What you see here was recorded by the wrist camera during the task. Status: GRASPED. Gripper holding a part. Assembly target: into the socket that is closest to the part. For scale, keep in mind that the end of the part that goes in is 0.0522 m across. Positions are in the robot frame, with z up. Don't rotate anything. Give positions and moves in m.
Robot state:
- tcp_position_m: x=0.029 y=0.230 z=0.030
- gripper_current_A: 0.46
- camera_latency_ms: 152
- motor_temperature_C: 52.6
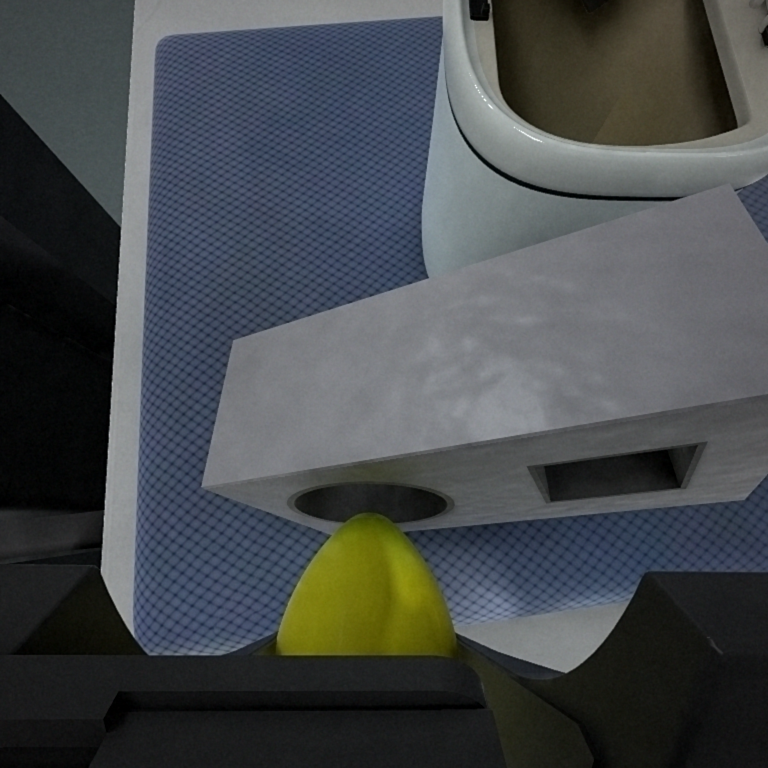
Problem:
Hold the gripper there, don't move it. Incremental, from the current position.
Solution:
x=0.000 y=0.000 z=0.000
